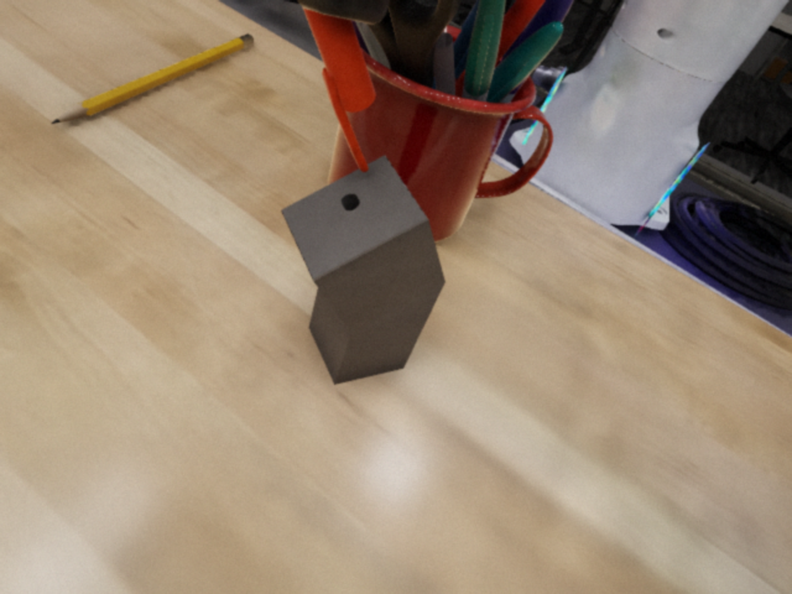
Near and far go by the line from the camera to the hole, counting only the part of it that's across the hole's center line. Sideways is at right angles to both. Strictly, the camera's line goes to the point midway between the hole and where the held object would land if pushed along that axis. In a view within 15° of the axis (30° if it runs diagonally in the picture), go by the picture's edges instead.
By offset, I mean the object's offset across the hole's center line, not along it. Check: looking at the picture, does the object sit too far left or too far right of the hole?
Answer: Too far right
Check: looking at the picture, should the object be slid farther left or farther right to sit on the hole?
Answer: Farther left
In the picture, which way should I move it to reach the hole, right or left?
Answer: left
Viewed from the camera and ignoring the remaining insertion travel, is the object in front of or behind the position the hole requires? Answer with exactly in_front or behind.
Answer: behind
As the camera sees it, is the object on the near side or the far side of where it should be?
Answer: the far side
